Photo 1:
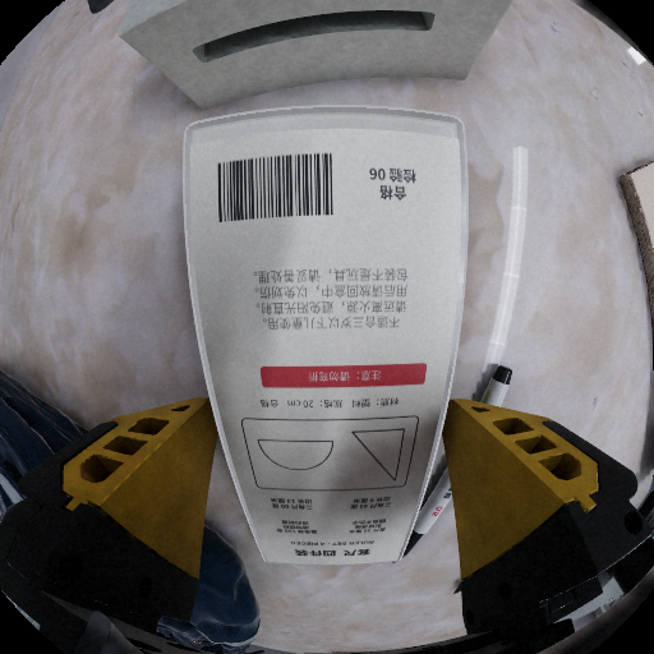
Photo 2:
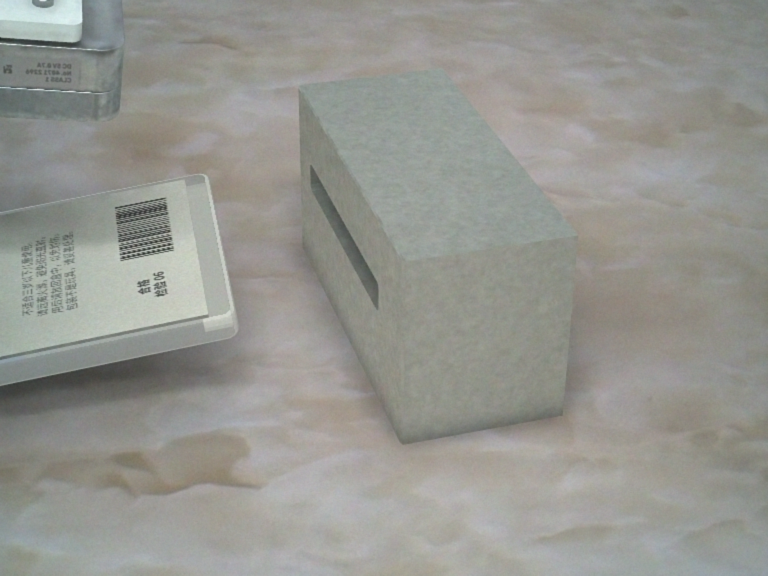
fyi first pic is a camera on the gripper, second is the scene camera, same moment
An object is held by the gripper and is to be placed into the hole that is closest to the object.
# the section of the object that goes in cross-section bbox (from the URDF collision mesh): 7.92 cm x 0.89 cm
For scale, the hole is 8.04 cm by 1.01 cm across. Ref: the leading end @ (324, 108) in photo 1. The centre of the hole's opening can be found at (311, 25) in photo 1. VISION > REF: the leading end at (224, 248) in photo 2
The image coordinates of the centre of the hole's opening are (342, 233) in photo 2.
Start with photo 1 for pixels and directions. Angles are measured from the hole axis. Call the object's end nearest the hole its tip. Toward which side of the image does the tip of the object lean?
Right

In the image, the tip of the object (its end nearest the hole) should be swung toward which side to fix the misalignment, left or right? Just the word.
left

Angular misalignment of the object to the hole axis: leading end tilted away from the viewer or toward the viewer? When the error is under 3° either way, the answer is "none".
Toward

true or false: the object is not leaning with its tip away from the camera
true

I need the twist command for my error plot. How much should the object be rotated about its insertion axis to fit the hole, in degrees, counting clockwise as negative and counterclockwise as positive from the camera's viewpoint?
4°

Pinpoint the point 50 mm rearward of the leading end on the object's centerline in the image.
(327, 283)

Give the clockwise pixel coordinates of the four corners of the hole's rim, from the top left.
(190, 49), (436, 12), (430, 31), (202, 64)

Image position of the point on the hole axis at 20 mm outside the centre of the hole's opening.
(318, 64)

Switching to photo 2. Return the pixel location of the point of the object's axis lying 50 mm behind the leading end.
(63, 281)

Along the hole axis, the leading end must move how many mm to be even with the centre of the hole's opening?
37.8 mm

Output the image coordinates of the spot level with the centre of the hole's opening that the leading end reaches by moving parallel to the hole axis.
(341, 231)

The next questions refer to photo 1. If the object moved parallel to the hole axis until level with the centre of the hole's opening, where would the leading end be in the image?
(311, 25)

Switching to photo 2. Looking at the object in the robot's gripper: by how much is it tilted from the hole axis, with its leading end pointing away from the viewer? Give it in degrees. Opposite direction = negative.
-9

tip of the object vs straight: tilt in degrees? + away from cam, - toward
-9°
